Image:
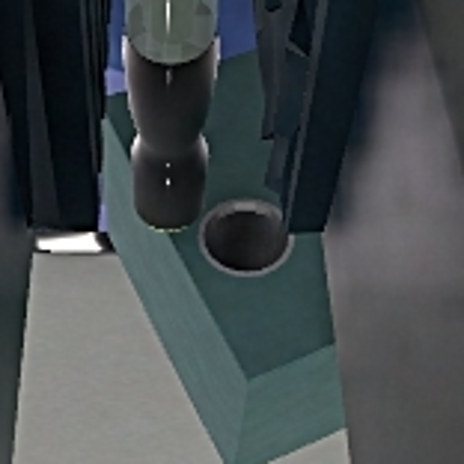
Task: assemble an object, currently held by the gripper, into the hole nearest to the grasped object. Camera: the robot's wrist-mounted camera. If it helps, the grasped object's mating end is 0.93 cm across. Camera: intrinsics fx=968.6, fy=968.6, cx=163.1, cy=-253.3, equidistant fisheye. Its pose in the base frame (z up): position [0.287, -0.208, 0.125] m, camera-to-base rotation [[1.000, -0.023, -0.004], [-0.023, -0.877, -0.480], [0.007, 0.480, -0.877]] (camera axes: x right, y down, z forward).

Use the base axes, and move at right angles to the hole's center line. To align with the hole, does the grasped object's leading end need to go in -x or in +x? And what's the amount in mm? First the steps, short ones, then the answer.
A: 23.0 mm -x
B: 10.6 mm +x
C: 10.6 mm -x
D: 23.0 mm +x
Move right ≈ 10.6 mm, along [1.00, -0.02, 0.08]
Move away from the camera ≈ 0.4 mm, along [0.08, 0.00, -1.00]
x: 10.6 × 1.0 + 0.4 × 0.08 = 10.6 mm
So: B

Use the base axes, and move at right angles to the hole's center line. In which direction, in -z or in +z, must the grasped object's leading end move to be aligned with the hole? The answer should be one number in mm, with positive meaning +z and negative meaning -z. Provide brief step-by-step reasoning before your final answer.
Move right ≈ 10.6 mm, along [1.00, -0.02, 0.08]
Move away from the camera ≈ 0.4 mm, along [0.08, 0.00, -1.00]
z: 10.6 × 0.08 + 0.4 × -1.0 = 0.4 mm
So: 0.4

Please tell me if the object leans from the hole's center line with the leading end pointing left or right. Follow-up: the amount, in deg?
1° left

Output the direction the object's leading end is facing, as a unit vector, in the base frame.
[-0.02, -0.99, -0.14]

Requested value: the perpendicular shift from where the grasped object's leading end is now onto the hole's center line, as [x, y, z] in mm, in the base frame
[10.6, -0.2, 0.5]

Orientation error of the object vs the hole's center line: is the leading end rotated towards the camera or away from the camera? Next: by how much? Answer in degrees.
8° away

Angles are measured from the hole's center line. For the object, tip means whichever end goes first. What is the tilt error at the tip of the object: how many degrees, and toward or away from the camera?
8° away from the camera
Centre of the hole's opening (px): (246,236)
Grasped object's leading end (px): (169,204)
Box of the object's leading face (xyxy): [133, 174, 204, 235]
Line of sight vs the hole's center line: 33°
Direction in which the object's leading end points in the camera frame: [0.00, 0.80, 0.60]
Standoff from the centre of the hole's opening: 8.0 mm
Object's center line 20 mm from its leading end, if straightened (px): (169,111)
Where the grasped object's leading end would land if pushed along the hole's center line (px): (169,235)
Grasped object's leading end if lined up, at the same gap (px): (249,205)
